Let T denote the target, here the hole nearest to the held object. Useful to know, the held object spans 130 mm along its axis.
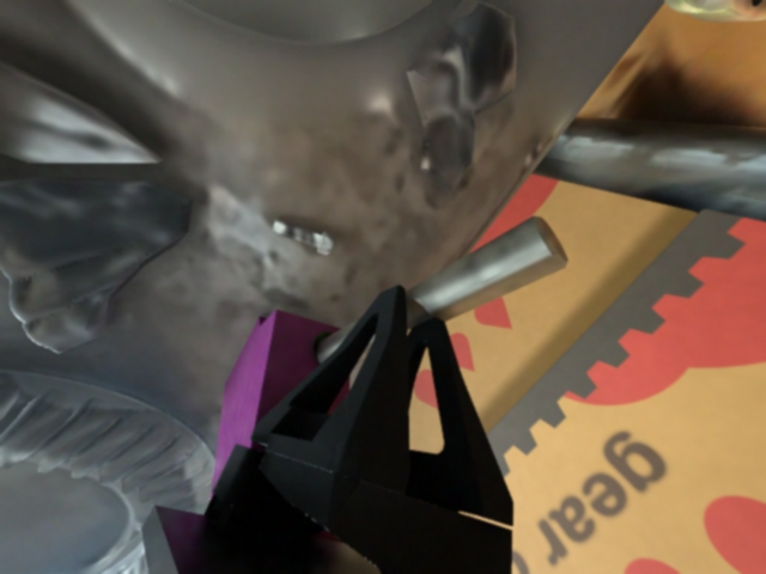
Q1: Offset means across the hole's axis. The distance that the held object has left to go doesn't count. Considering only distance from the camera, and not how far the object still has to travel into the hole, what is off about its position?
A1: It is too close to the camera
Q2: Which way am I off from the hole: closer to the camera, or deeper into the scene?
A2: Closer to the camera.
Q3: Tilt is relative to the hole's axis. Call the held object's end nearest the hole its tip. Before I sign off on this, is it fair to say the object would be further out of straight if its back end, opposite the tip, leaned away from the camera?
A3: Yes
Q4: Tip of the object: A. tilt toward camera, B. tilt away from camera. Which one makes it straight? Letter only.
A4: B
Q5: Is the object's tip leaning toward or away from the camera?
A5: It's leaning toward the camera.
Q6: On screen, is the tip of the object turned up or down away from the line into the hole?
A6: up
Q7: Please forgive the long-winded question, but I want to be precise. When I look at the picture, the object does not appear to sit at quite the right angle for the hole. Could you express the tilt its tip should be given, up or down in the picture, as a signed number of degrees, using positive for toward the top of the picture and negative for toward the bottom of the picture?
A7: -3°
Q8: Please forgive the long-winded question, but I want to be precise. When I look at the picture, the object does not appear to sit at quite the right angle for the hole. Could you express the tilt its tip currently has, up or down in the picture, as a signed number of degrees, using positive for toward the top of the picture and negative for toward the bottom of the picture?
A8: +3°
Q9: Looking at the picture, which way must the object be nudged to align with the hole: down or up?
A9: Up
